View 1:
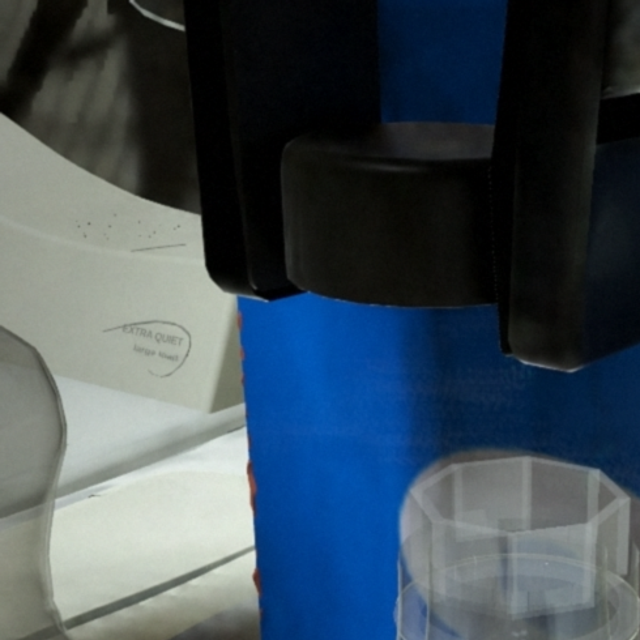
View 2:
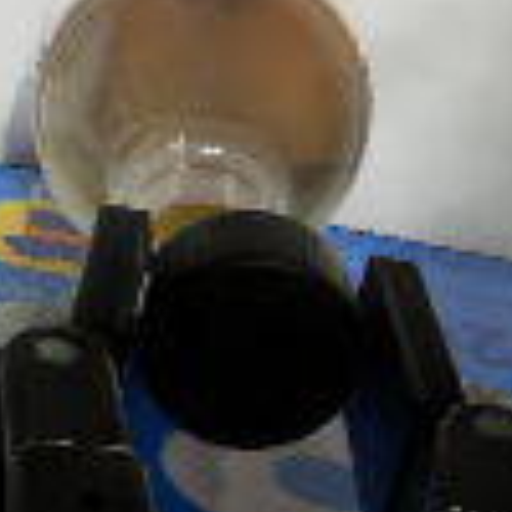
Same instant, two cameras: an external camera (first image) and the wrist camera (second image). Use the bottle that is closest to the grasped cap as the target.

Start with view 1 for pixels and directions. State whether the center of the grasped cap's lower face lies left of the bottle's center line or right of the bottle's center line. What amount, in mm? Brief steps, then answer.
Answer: Leading end at (437, 272), bottle at (519, 492)
Gap along the axis ≈ 25.6 mm
Pushed straight on, it lands at (440, 501)
Its miss has a component of 79.6 px left
Scale that way ≈ 9.05 px/mm
Offset = 79.6 / 9.05 = 8.8 mm
=> left, 8.8 mm
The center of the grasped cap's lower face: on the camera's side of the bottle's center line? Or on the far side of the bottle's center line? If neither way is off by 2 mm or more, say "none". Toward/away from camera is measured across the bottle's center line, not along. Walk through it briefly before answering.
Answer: View 1: leading end at (437, 272), bottle at (519, 492)
View 2: leading end at (245, 308), bottle at (197, 263)
Let g be the gap along the axis, d the offset away from view 1's camera, and s the offset to the right in view 1
s ≈ -8.8 mm
In view 1 it looks 22.6 mm out along the axis: 0.92 g + 0.38 d + 0.01 s = 22.6
In view 2 it looks 5.8 mm out along the axis: 0.44 g + 0.8 d + 0.4 s = 5.8
Solving: g = 25.7 mm, d = -2.5 mm
=> camera's side
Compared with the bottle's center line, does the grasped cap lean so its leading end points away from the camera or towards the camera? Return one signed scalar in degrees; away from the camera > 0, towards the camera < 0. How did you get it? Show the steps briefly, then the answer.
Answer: If it were straight, the grasped cap would be seen about 77° from end-on
It's seen about 77° from end-on
Its tail end leans 77 - 77 = 0°
=> 0
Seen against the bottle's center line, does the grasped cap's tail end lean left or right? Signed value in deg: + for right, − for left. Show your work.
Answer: Leading end at (437, 272)
10 mm back along its center line: (433, 173)
If it were straight, that would be at (436, 173)
The difference has a component of 2.5 px left
At about 10.13 px/mm, that's 2.5 / 10.13 = 0.2 mm
Its tail end leans asin(0.2 / 10) = 1° that way, so its leading end points right
=> -1
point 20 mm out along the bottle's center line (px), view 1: (521, 320)
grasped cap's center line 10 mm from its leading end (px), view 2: (248, 345)
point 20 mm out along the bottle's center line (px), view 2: (194, 326)
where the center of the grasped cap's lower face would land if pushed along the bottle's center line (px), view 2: (242, 229)
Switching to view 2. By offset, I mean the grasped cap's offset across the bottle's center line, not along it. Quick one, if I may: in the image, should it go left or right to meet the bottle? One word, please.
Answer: left
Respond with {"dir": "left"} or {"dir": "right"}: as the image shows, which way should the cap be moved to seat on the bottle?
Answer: {"dir": "left"}
